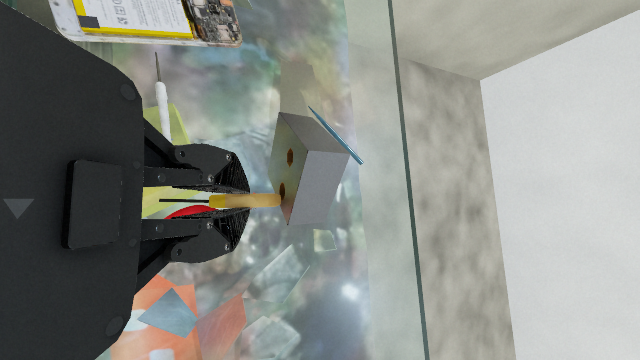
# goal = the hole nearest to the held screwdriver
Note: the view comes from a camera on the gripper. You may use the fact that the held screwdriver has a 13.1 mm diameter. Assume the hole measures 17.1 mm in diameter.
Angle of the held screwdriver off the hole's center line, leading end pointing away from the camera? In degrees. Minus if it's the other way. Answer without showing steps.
0
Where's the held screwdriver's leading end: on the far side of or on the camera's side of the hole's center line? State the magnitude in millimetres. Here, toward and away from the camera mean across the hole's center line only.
Hard to tell from this view: probably between 5.0 mm to the camera's side and 8.0 mm to the far side. I'd look again from closer, or from another side.
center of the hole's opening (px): (282, 191)
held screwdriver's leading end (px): (279, 199)
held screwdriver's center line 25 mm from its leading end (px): (253, 200)
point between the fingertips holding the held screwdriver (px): (245, 200)
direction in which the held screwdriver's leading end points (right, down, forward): [0.89, 0.02, 0.46]
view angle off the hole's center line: 72°
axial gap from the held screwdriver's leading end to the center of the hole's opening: 2.0 mm
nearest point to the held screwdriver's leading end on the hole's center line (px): (280, 191)
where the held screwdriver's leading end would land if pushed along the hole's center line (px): (281, 199)
